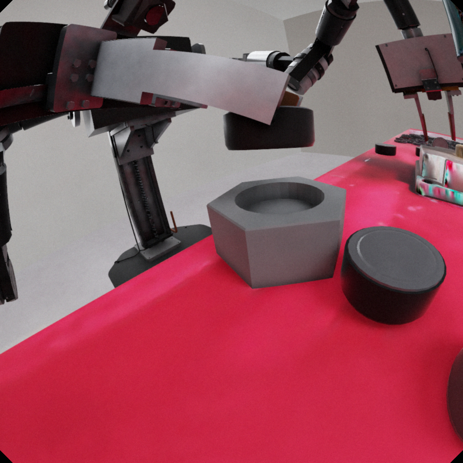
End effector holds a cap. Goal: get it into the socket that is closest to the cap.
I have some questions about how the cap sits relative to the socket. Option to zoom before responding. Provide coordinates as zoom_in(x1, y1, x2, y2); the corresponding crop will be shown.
zoom_in(200, 80, 380, 260)
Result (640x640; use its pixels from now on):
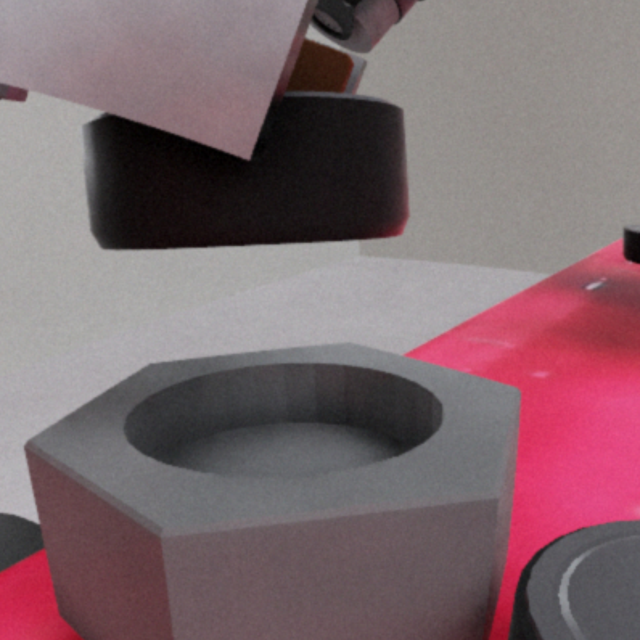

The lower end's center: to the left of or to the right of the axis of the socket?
Left

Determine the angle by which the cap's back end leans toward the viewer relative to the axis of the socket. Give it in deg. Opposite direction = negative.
-4

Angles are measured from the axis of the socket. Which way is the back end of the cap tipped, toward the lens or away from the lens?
Away from the lens

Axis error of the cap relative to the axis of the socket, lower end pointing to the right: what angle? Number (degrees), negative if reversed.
-2

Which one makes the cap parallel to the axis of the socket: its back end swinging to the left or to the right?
Left

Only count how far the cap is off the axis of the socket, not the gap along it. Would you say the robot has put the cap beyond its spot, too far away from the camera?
Yes

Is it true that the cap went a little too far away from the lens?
Yes
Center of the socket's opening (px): (283, 409)
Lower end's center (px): (250, 236)
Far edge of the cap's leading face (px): (251, 229)
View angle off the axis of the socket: 70 degrees
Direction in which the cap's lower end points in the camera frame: [0.10, 0.91, 0.41]
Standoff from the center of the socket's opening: 18.6 mm
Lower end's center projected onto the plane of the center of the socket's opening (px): (265, 394)
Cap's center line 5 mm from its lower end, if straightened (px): (246, 191)
